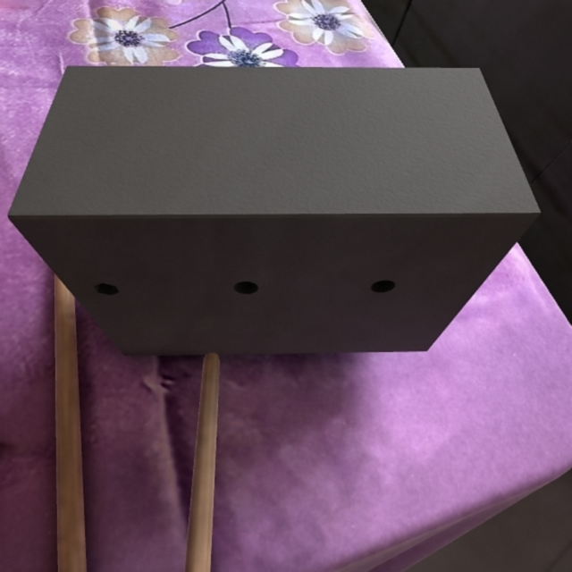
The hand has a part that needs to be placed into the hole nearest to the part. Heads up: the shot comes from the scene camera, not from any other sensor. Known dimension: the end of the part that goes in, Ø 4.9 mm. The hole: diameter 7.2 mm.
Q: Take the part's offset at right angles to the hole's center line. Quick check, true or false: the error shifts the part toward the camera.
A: True

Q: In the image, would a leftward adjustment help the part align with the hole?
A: No

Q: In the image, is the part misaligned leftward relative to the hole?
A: Yes

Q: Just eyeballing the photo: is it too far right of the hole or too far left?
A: It's too far left.
